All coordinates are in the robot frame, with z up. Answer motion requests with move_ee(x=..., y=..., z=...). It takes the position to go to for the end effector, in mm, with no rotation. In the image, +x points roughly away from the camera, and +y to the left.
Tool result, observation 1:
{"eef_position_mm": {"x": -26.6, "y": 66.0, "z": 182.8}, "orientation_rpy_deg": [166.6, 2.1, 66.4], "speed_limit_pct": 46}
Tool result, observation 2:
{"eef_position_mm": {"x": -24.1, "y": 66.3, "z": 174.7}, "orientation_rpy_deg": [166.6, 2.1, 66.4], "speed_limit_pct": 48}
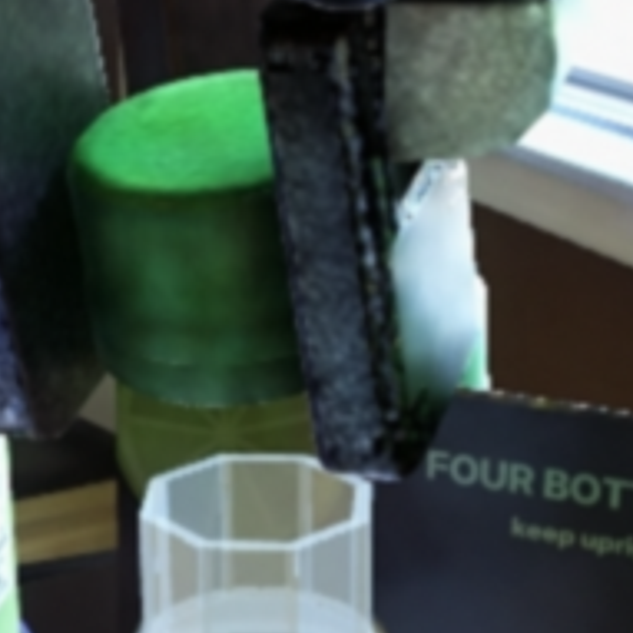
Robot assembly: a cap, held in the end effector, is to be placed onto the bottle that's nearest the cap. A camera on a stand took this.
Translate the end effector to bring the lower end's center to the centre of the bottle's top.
move_ee(x=-24.2, y=66.0, z=158.6)
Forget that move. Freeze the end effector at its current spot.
move_ee(x=-24.1, y=66.3, z=174.7)
